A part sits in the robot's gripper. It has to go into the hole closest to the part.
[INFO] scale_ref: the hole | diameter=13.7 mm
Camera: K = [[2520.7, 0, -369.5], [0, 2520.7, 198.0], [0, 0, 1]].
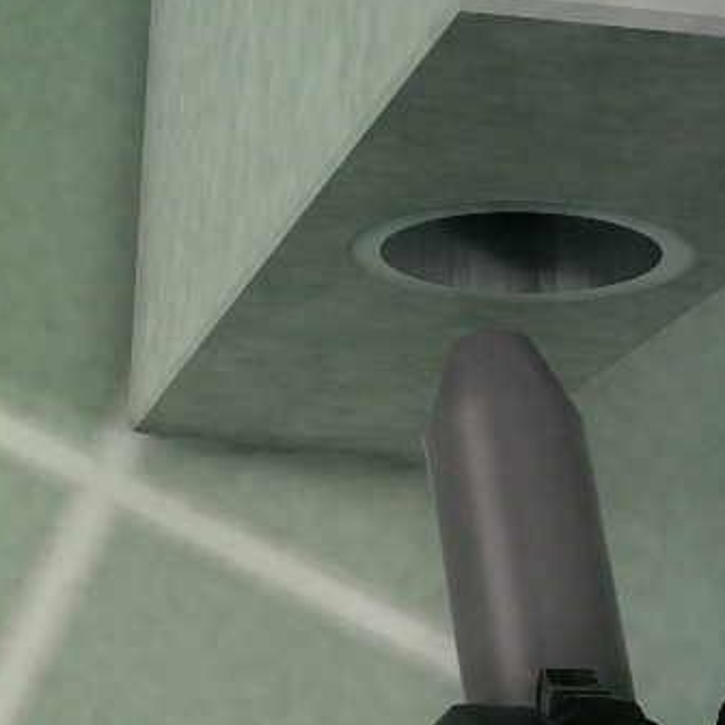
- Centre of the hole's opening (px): [518, 254]

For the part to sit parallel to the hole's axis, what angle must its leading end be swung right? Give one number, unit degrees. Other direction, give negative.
9

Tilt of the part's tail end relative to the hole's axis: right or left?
Right
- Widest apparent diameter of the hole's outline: 283 px
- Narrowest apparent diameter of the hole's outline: 81 px
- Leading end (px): [488, 341]
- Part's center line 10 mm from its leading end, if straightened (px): [486, 529]

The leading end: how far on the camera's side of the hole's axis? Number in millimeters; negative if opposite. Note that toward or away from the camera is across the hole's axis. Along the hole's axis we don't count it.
-3.7

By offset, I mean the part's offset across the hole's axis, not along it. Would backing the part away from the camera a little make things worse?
Yes
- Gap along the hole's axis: 3.7 mm
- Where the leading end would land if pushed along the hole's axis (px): [489, 275]

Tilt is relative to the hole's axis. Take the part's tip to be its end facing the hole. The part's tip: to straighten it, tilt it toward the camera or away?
Toward, by 5°.

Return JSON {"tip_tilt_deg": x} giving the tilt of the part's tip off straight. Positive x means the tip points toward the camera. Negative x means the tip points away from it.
{"tip_tilt_deg": -5}
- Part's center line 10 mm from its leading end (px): [519, 524]
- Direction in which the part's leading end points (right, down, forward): [-0.01, -0.90, 0.43]
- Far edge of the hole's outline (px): [517, 293]
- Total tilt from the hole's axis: 10°
